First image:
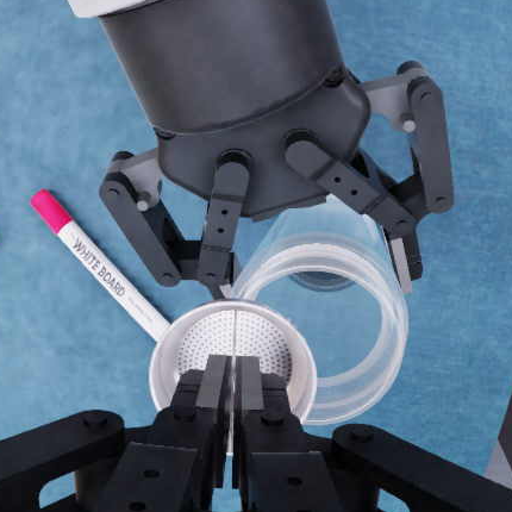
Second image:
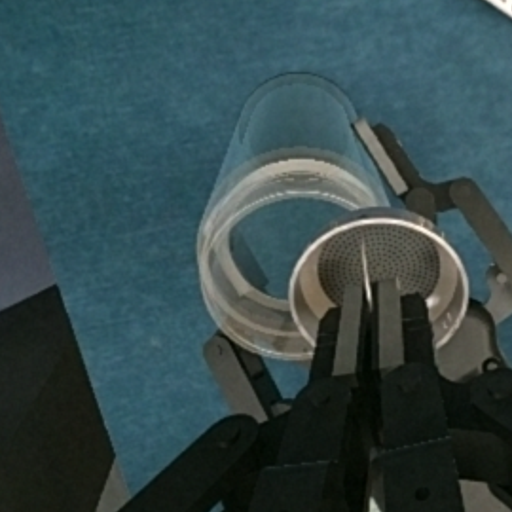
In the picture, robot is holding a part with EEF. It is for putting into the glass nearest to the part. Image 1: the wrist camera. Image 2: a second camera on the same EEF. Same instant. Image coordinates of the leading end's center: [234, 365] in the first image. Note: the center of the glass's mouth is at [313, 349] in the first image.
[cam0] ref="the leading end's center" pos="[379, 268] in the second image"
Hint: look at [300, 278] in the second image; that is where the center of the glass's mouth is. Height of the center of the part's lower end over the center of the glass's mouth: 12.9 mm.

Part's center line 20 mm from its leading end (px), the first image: [231, 390]

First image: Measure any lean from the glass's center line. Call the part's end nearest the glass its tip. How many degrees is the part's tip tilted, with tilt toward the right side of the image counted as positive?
-7°

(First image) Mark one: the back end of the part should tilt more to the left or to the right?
left

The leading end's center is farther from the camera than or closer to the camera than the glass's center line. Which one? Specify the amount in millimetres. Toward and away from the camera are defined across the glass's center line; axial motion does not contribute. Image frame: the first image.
7.8 mm farther

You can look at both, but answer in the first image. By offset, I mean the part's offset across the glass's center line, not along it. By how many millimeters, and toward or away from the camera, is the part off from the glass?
7.8 mm away from the camera.
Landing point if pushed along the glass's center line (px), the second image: [374, 250]

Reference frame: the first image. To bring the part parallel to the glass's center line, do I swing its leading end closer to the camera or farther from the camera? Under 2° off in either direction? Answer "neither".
Closer
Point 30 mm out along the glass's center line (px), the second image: [301, 330]
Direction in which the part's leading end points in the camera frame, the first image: [-0.05, -0.16, 0.99]
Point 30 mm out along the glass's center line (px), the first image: [308, 389]
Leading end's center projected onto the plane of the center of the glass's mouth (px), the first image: [241, 350]
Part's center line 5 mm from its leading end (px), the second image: [379, 278]
